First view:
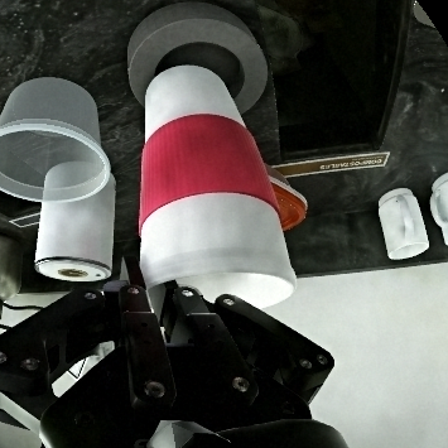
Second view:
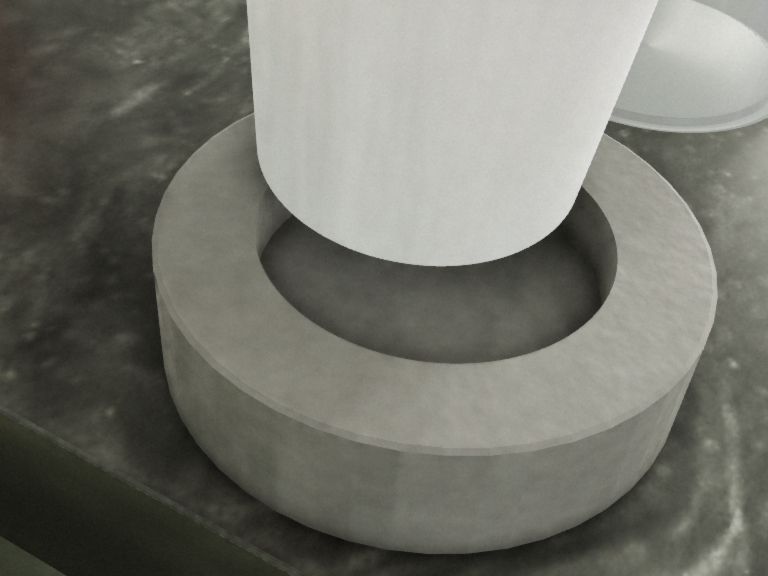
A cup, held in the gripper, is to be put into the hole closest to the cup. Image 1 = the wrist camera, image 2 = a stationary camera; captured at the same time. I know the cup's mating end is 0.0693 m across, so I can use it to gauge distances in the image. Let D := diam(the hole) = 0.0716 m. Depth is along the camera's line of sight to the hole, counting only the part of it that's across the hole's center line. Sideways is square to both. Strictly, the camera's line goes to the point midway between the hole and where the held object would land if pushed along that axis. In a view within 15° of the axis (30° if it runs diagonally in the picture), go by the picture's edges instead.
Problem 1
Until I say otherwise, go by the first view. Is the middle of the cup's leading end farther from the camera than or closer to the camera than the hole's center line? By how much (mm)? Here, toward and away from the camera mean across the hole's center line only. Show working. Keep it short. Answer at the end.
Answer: The first view: leading end at [187, 98], hole at [200, 79]
The second view: leading end at [419, 153], hole at [436, 230]
Let g be the gap along the axis, d the offset away from the first view's camera, and s the offset to the right in the first view
s ≈ -14.1 mm
In the first view it looks 13.3 mm out along the axis: 0.64 g + 0.77 d + 0.03 s = 13.3
In the second view it looks -5.8 mm across the axis (right is positive): -0.87 d - 0.5 s = -5.8
Solving: g = 3.7 mm, d = 14.8 mm
Final answer: Farther, 14.8 mm
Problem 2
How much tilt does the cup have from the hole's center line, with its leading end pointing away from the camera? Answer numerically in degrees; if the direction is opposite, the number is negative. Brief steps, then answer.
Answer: If it were straight, the cup would be seen about 43° from end-on
It's seen about 39° from end-on
Its rear end leans 43 - 39 = 4° closer to the camera, so its leading end points farther from the camera
Final answer: 4
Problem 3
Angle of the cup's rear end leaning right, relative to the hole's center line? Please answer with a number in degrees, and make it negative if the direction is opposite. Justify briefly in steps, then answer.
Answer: Leading end at [187, 98]
50 mm back along its center line: [197, 142]
If it were straight, that would be at [195, 145]
The difference has a component of 1.9 px right
At about 1.38 px/mm, that's 1.9 / 1.38 = 1.4 mm
Its rear end leans asin(1.4 / 50) = 2° that way, so its leading end points left
Final answer: 2
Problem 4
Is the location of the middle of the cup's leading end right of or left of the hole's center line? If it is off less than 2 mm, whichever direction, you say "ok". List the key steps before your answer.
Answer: Leading end at [187, 98], hole at [200, 79]
Gap along the axis ≈ 3.9 mm
Pushed straight in, it lands at [186, 95]
Its miss has a component of 17.4 px left
Scale that way ≈ 1.23 px/mm
Offset = 17.4 / 1.23 = 14.1 mm
Final answer: Left
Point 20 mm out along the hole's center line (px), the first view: [204, 96]
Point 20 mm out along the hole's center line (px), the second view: [447, 147]
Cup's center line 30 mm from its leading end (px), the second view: [439, 29]
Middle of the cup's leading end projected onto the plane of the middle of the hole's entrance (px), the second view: [417, 168]
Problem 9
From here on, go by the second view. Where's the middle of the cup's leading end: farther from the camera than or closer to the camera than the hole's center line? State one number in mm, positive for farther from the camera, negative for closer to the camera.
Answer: 19.6
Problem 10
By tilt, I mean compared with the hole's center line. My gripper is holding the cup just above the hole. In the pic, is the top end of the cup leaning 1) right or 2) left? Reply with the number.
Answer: 1
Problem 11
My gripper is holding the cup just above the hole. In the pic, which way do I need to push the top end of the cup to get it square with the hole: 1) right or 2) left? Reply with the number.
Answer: 2
